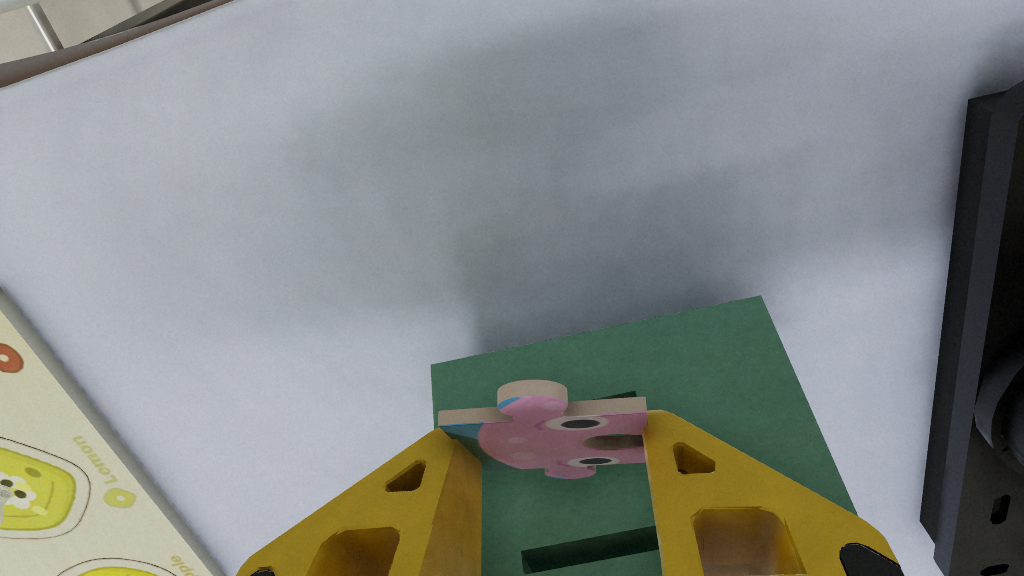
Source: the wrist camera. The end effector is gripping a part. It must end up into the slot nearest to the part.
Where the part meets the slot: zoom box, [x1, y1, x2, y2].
[380, 86, 870, 576]
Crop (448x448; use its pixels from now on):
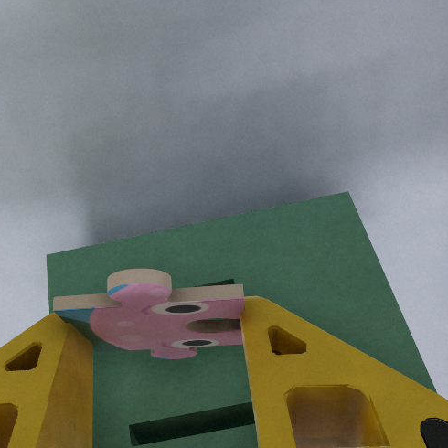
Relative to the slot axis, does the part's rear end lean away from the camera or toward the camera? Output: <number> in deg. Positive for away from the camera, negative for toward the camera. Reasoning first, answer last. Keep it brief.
If it were straight, the part would be seen about 25° from end-on
It's seen about 14° from end-on
Its rear end leans 25 - 14 = 11° toward the camera, so its leading end points away from the camera
Final answer: -11
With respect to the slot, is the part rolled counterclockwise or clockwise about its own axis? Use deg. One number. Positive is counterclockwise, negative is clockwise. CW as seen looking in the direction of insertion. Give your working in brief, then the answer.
Across its leading end, its midline runs from (160, 354) to (192, 352)
Matched to the slot, that would run from (160, 357) to (192, 350)
So it's rolled about 9° clockwise
Final answer: -9
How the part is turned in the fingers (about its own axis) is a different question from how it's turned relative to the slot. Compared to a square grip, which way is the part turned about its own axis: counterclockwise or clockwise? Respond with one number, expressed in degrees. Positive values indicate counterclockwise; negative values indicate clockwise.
-1
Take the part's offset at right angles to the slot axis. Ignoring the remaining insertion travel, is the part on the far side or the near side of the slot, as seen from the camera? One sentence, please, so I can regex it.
It is on the far side.
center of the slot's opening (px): (198, 422)
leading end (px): (176, 353)
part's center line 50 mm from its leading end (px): (134, 278)
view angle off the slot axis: 19°
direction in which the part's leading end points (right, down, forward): [0.19, 0.44, 0.88]
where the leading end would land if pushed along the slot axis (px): (189, 396)
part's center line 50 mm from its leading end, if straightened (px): (135, 215)
